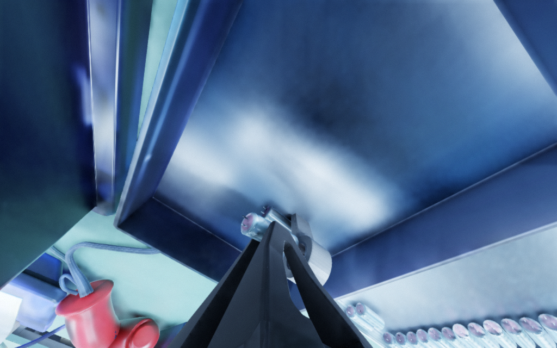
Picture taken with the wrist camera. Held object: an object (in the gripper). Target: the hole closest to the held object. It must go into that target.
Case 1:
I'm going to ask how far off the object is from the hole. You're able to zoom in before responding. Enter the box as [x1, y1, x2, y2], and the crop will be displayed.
[230, 180, 330, 280]
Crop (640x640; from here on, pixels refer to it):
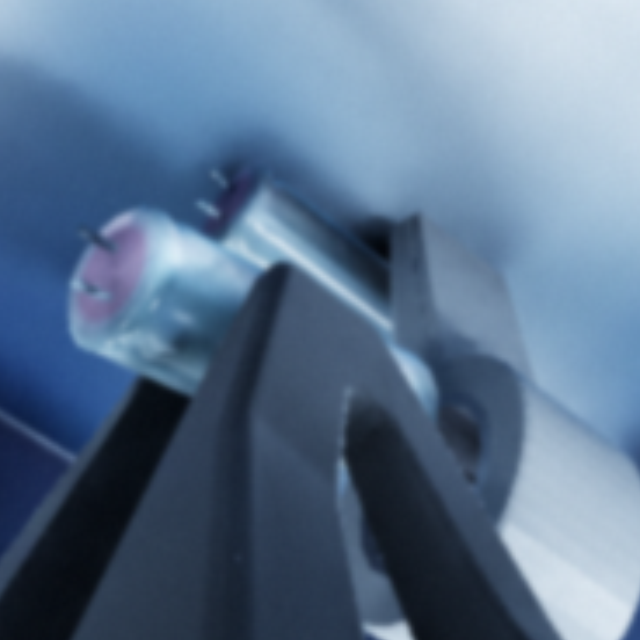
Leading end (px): (392, 417)
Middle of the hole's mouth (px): (423, 480)
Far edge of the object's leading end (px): (354, 393)
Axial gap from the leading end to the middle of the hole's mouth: 2.8 mm
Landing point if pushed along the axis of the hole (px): (411, 430)
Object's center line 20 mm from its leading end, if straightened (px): (251, 317)
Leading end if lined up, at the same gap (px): (403, 466)
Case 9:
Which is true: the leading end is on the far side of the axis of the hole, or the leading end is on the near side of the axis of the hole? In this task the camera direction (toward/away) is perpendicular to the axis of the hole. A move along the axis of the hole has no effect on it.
Far side
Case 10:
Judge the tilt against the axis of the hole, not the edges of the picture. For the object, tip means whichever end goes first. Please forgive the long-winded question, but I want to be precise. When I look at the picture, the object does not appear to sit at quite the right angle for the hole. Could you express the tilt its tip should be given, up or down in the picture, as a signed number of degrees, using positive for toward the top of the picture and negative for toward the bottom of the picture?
-6°
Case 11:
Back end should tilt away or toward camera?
away
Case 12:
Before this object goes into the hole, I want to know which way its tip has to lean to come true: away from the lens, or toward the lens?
Toward the lens
